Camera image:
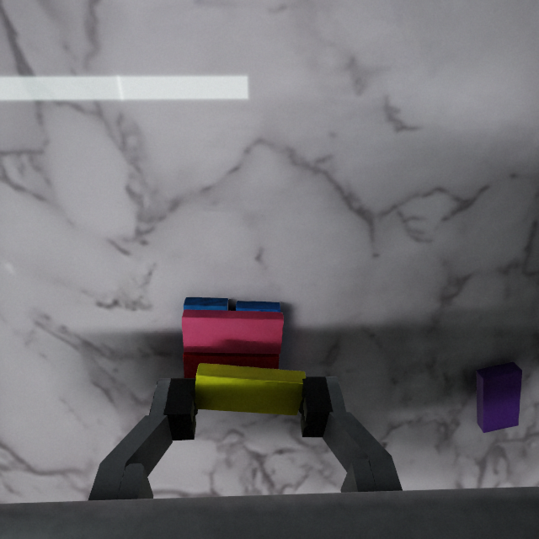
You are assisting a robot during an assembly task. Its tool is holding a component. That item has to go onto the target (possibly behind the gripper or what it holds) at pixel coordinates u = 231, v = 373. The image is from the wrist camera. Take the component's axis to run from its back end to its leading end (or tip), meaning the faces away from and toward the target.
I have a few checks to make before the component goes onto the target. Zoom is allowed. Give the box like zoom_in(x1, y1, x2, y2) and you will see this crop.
zoom_in(160, 270, 370, 480)
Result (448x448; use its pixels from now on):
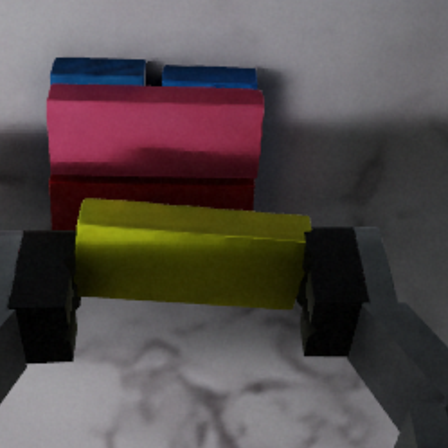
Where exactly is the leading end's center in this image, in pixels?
[191, 241]
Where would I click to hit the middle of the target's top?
[152, 219]
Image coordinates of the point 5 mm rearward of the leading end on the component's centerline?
[191, 262]
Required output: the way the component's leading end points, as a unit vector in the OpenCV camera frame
[-0.06, -0.52, 0.85]
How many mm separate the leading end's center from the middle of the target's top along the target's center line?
14.4 mm
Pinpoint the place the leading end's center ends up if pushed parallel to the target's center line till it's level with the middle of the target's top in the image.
[191, 190]
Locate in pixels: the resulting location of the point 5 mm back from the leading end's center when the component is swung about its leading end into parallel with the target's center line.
[190, 261]
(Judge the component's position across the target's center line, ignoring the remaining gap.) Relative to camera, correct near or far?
Far
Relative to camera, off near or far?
Near
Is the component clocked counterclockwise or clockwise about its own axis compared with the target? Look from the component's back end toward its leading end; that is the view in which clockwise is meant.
Clockwise
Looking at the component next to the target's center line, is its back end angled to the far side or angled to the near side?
Far side
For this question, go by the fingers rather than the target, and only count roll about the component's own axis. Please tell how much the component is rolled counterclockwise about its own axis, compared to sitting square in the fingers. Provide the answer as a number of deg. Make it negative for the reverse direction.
-7
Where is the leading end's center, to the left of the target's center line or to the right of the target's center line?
Right
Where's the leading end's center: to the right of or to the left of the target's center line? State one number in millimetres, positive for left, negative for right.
-8.0
